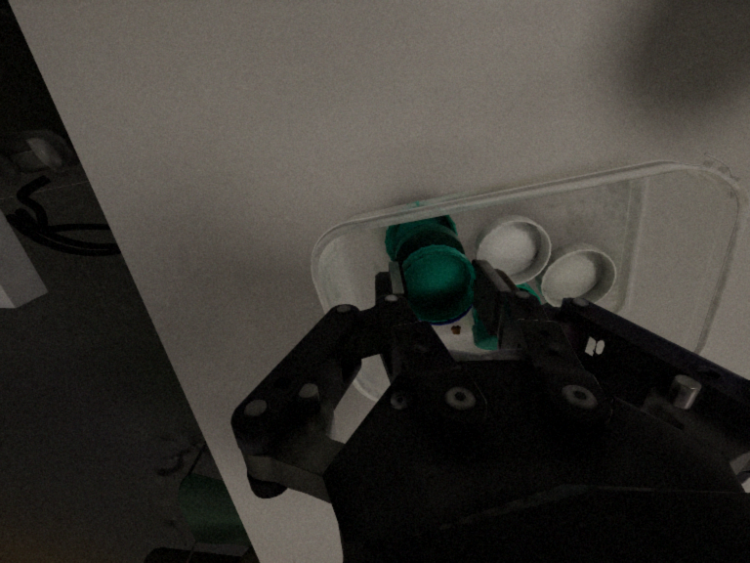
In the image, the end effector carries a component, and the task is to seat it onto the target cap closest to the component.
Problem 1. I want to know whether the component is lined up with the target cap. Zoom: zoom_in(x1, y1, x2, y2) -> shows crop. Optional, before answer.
zoom_in(360, 200, 510, 350)
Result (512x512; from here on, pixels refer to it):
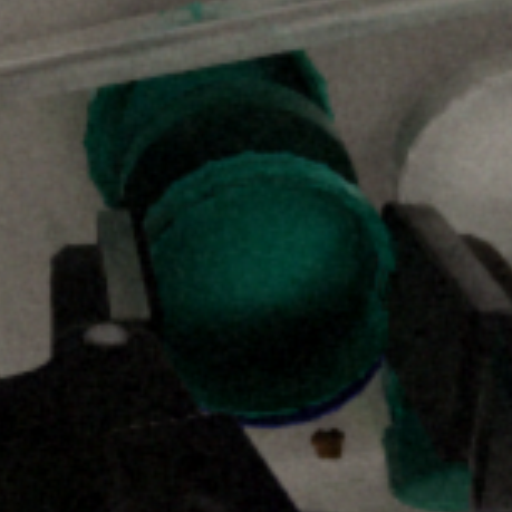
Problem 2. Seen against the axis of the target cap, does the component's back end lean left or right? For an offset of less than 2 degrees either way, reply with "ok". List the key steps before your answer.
Leading end at (252, 267)
10 mm back along its center line: (264, 297)
If it were straight, that would be at (258, 298)
The difference has a component of 5.9 px right
At about 6.87 px/mm, that's 5.9 / 6.87 = 0.9 mm
Its back end leans asin(0.9 / 10) = 5° that way, so its leading end points left
So: right
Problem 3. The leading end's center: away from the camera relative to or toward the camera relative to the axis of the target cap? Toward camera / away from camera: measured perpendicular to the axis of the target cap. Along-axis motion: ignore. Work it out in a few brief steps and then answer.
Leading end at (252, 267), target cap at (239, 217)
Gap along the axis ≈ 4.2 mm
Pushed straight on, it lands at (250, 255)
Its miss has a component of 39.4 px away from the camera
Scale that way ≈ 5.65 px/mm
Offset = 39.4 / 5.65 = 7.0 mm
So: away
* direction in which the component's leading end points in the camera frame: [0.00, -0.45, 0.89]
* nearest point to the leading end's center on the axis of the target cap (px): (241, 228)
